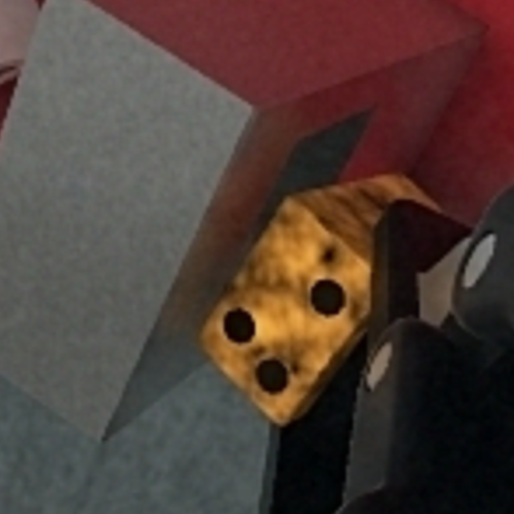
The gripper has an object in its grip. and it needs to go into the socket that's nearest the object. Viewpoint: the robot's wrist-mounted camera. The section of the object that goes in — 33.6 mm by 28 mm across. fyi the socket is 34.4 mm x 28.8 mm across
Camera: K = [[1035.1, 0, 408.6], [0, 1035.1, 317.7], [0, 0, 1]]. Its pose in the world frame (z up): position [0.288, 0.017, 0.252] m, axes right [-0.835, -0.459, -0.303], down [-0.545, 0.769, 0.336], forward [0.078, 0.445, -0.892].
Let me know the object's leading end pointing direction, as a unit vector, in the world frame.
[0.98, -0.10, -0.18]
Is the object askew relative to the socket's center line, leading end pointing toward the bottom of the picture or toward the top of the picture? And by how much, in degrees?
10° up
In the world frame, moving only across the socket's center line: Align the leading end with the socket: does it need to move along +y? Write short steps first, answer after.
Move toward the bottom of the picture ≈ -6.7 mm, along [0.00, 0.90, 0.43]
Move to the far side ≈ 6.7 mm, along [0.00, 0.43, -0.90]
y: -6.7 × 0.9 + 6.7 × 0.43 = -3.1 mm
=> No
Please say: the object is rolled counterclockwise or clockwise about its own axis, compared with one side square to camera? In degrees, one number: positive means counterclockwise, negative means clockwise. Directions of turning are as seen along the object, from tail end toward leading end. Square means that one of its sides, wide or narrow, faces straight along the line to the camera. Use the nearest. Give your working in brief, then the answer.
Across its leading end, its midline runs from (256, 317) to (348, 179)
Square to the camera, that would run from (236, 318) to (364, 183)
So it's rolled about 29° counterclockwise
=> +29
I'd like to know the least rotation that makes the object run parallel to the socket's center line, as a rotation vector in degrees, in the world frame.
[0, -11, 6]
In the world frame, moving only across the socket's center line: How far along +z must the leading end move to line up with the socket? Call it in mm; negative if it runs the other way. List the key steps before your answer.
Move toward the bottom of the picture ≈ -6.7 mm, along [0.00, 0.90, 0.43]
Move to the far side ≈ 6.7 mm, along [0.00, 0.43, -0.90]
z: -6.7 × 0.43 + 6.7 × -0.9 = -8.9 mm
=> -8.9
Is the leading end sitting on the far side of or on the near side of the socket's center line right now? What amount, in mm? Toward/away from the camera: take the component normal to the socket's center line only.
Hard to tell from this view: probably between 12.0 mm to the near side and 2.0 mm to the near side. A closer look or another angle would help.
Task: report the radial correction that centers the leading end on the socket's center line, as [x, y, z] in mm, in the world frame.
[0.0, -3.2, -8.9]
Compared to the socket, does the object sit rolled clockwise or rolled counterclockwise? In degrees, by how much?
0°
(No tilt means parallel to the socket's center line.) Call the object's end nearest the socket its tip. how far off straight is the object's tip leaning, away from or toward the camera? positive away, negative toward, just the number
+7°
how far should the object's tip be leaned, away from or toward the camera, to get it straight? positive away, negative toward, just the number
-7°
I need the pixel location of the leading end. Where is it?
(300, 250)
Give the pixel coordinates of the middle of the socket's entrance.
(301, 199)
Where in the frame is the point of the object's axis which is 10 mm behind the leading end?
(347, 295)
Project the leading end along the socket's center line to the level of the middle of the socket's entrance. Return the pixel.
(269, 230)
